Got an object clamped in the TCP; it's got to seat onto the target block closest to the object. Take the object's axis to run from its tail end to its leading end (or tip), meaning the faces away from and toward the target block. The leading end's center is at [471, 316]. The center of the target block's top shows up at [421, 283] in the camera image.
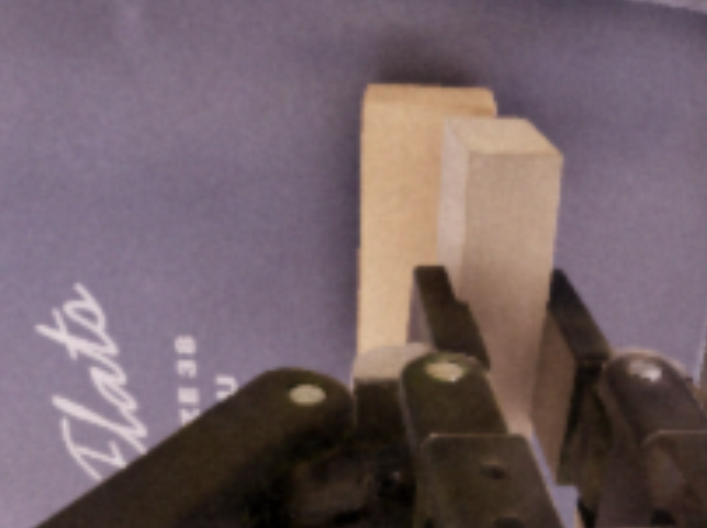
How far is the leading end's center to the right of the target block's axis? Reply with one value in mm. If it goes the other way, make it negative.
+9.7
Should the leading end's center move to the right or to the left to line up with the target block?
left
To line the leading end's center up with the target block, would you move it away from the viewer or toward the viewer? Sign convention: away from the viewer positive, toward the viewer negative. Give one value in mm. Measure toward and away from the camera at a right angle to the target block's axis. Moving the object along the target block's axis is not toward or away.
+1.5
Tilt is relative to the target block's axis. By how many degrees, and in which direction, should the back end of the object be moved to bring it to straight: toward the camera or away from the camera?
2.9°, away from the camera
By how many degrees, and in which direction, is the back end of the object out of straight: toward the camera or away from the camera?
2.9°, toward the camera
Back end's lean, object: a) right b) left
a
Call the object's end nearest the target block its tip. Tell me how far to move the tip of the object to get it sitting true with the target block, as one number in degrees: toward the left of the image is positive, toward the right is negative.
-8.1°
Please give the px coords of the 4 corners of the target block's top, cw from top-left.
[360, 98], [497, 104], [470, 442], [353, 435]
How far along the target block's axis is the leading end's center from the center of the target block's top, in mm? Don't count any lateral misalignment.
17.8 mm
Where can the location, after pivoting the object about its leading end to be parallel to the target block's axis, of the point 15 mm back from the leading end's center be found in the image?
[473, 355]
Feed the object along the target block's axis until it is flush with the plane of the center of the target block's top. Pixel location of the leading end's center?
[468, 277]
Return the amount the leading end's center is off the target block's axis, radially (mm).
9.8
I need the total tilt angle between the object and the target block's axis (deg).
8.6
